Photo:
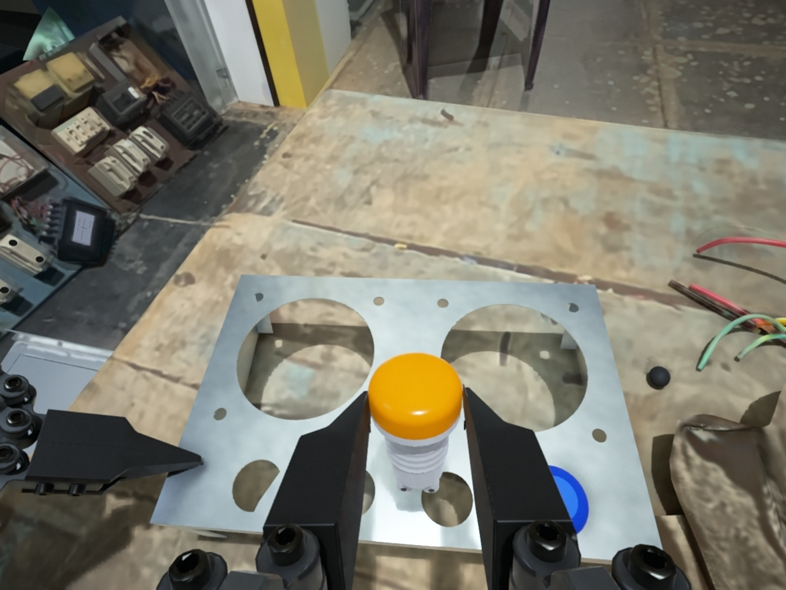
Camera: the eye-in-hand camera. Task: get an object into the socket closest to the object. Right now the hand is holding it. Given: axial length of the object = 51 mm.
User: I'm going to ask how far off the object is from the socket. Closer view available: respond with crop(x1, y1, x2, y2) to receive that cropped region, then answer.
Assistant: crop(330, 320, 540, 530)
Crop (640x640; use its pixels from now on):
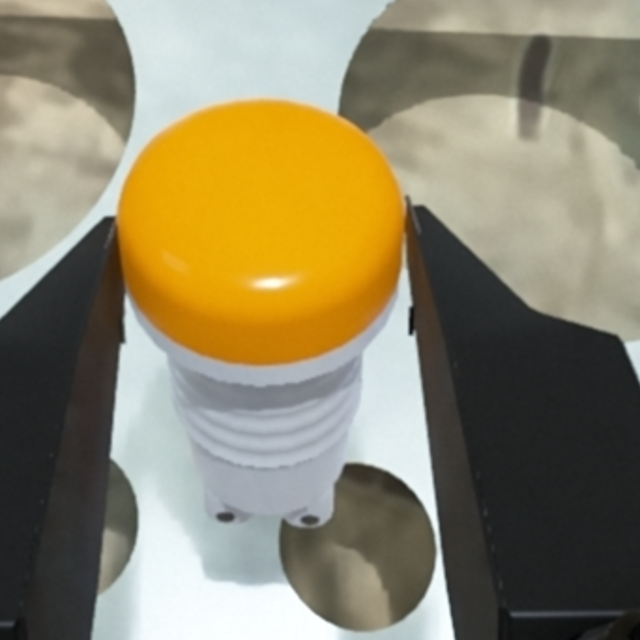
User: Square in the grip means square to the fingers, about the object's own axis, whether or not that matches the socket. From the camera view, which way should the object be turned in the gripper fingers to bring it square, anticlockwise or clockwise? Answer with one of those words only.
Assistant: anticlockwise
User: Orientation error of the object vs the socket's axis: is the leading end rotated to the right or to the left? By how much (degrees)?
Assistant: 0°
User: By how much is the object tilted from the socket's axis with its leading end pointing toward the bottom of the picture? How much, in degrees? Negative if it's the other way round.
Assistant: 17
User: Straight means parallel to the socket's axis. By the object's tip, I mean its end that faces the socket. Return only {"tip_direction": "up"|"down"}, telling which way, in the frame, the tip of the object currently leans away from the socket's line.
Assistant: {"tip_direction": "down"}
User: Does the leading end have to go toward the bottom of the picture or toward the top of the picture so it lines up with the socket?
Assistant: Up
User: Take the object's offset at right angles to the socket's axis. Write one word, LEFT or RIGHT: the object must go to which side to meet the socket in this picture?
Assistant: RIGHT
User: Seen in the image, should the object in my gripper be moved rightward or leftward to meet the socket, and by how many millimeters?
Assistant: Rightward, 12 mm
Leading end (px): (269, 484)
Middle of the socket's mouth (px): (357, 543)
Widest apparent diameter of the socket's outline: 172 px
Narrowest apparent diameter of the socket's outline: 156 px
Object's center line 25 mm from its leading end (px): (264, 347)
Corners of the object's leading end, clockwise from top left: (212, 437), (329, 441), (330, 534), (206, 529)
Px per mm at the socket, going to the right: 7.4
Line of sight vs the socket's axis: 13°
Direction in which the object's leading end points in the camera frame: [0.05, 0.81, 0.58]
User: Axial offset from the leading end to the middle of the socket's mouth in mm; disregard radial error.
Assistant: Hard to tell when looking along the axis: roughly 25 to 47 mm. A look from the side would settle it.
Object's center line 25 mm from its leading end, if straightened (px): (268, 416)
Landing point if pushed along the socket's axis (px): (270, 556)
